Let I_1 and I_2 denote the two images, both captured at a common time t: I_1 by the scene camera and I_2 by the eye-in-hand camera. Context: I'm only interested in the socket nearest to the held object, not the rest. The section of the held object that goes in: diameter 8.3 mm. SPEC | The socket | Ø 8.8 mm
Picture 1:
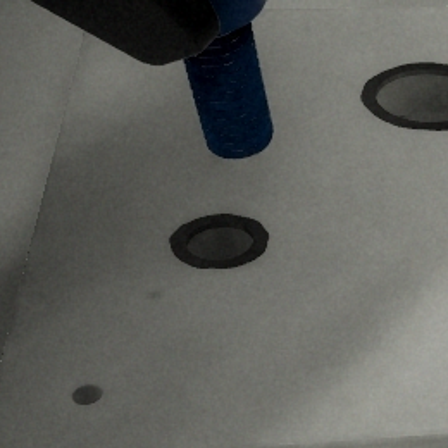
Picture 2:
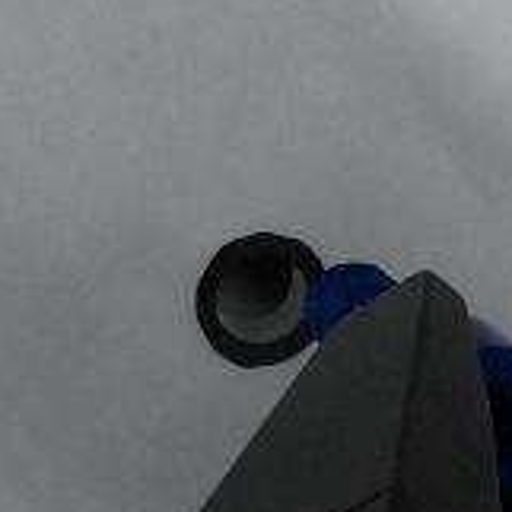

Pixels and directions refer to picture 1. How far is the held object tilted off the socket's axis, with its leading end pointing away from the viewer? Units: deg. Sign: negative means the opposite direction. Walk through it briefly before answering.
Leading end at [240, 138]
10 mm back along its center line: [226, 75]
If it were straight, that would be at [233, 65]
The difference has a component of 8.1 px toward the viewer
At about 4.08 px/mm, that's 8.1 / 4.08 = 2.0 mm
Its rear end leans asin(2.0 / 10) = 12° that way, so its leading end points away from the viewer
Answer: 12
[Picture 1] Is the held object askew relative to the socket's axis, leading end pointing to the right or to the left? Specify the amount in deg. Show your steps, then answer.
Leading end at [240, 138]
10 mm back along its center line: [226, 75]
If it were straight, that would be at [233, 65]
The difference has a component of 8.3 px to the left
At about 8.75 px/mm, that's 8.3 / 8.75 = 0.9 mm
Its rear end leans asin(0.9 / 10) = 5° that way, so its leading end points to the right
Answer: 5° right
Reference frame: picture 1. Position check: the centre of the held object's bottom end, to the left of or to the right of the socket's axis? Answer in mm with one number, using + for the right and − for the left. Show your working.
Leading end at [240, 138], socket at [219, 240]
Gap along the axis ≈ 18.2 mm
Pushed straight in, it lands at [252, 257]
Its miss has a component of 30.6 px to the right
Scale that way ≈ 7.72 px/mm
Offset = 30.6 / 7.72 = 4.0 mm
Answer: 4.0
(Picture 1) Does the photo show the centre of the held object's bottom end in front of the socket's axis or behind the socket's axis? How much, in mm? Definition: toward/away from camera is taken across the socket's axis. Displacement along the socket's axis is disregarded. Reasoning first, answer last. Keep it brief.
Picture 1: leading end at [240, 138], socket at [219, 240]
Picture 2: leading end at [348, 304], socket at [262, 299]
Let g be the gap along the axis, d the offset away from picture 1's camera, and s the offset to the right in picture 1
s ≈ 4.0 mm
In picture 1 it looks 12.2 mm out along the axis: 0.82 g + 0.58 d - 0.01 s = 12.2
In picture 2 it looks 6.0 mm across the axis (right is positive): -0.84 d + 0.54 s = 6.0
Solving: g = 18.2 mm, d = -4.6 mm
Answer: 4.6 mm in front
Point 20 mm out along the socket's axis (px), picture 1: [204, 109]
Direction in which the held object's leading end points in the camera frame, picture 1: [-0.01, 0.63, 0.78]
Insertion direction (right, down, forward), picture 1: [-0.06, 0.78, 0.62]
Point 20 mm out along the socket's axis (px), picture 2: [296, 355]
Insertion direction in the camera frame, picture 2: [-0.18, -0.15, 0.97]
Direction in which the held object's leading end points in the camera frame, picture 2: [-0.37, -0.24, 0.90]
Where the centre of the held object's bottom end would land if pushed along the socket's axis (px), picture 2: [313, 258]
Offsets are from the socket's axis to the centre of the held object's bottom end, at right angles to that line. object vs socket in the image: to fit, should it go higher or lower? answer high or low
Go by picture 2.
low
